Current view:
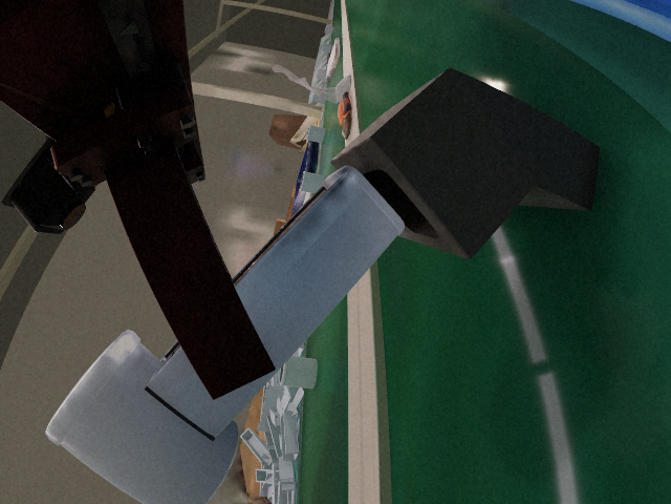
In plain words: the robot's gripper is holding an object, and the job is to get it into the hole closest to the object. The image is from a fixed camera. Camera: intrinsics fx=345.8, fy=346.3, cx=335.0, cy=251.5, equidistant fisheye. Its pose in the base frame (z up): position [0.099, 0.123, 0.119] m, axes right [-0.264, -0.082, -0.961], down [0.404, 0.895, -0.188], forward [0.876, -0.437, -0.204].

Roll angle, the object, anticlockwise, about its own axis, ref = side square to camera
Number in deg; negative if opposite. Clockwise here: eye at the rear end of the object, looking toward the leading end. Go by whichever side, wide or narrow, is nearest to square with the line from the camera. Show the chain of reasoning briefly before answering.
Across its leading end, its midline runs from (336, 170) to (391, 230)
Square to the camera, that would run from (334, 172) to (395, 229)
So it's rolled about 12° clockwise
=> -12
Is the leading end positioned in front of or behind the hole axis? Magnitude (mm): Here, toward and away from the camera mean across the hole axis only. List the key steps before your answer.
Leading end at (364, 200), hole at (399, 204)
Gap along the axis ≈ 7.2 mm
Pushed straight in, it lands at (377, 188)
Its miss has a component of 4.1 px away from the viewer
Scale that way ≈ 0.62 px/mm
Offset = 4.1 / 0.62 = 6.6 mm
=> 6.6 mm behind
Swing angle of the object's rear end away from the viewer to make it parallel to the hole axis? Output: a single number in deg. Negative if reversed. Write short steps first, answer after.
If it were straight, the object would be seen about 80° from end-on
It's seen about 68° from end-on
Its rear end leans 80 - 68 = 12° toward the viewer, so its leading end points away from the viewer
=> +12
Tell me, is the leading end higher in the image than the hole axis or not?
yes
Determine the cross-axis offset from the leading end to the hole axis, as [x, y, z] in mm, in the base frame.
[-4.8, 8.7, -7.0]
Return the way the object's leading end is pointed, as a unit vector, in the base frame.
[-0.27, -0.80, -0.54]
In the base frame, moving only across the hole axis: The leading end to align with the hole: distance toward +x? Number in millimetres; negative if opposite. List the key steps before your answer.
Move toward the bottom of the picture ≈ 10.1 mm, along [0.11, 0.58, -0.81]
Move away from the viewer ≈ -6.7 mm, along [0.88, -0.43, -0.19]
x: 10.1 × 0.11 + -6.7 × 0.88 = -4.8 mm
=> -4.8
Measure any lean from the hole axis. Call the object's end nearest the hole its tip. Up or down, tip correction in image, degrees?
Down 3°
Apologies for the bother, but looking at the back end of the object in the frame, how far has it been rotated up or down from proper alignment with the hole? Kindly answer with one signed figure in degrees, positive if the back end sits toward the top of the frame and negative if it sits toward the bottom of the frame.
-3°
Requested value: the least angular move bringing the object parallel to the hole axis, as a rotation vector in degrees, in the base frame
[4, 5, -10]
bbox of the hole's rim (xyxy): [359, 168, 444, 240]
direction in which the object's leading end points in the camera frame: [0.66, -0.72, 0.22]
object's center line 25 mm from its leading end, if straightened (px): (318, 245)
